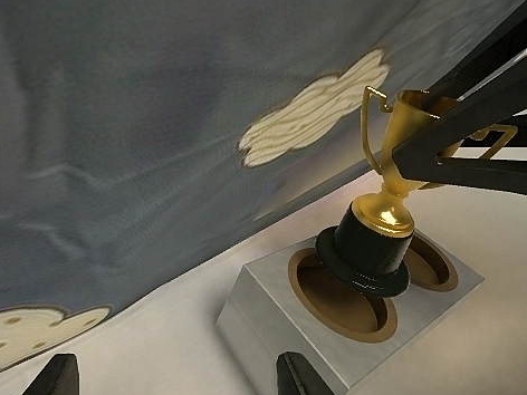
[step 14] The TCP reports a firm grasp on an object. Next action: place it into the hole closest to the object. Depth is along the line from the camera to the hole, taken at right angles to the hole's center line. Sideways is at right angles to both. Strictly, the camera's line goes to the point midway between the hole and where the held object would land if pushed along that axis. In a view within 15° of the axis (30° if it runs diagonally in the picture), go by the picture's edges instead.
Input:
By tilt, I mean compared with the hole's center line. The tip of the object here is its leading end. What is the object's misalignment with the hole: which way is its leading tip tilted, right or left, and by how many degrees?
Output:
Right, 5 degrees
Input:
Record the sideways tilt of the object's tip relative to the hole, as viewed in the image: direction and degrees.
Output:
Right, 5°
